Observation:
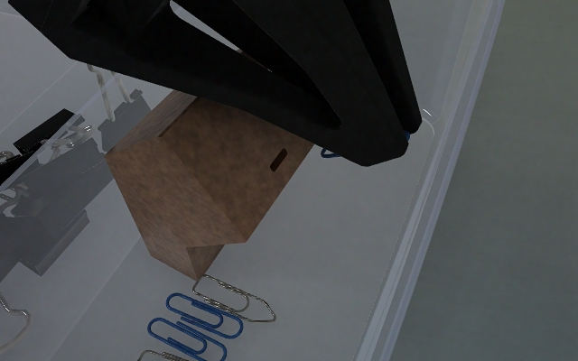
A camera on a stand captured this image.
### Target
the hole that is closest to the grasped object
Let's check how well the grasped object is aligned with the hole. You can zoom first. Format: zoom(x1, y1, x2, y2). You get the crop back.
zoom(240, 120, 340, 220)
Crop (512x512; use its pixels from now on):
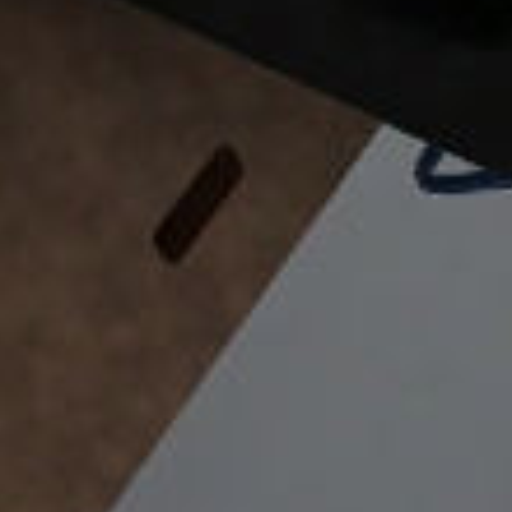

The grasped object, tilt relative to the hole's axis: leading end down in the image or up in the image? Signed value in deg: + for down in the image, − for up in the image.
-3

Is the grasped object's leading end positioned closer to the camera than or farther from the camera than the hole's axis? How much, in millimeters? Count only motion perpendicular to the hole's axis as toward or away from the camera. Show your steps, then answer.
Leading end at (427,151), hole at (199,203)
Gap along the axis ≈ 16.6 mm
Pushed straight in, it lands at (206,202)
Its miss has a component of 7.8 px farther from the camera
Scale that way ≈ 12.42 px/mm
Offset = 7.8 / 12.42 = 0.6 mm
Final answer: 0.6 mm farther

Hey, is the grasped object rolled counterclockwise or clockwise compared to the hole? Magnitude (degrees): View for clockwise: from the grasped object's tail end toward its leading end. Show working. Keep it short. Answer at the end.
Across its leading end, its midline runs from (421,143) to (432,160)
Matched to the hole, that would run from (421,143) to (432,160)
So it's rolled about 0°
Final answer: 0 deg
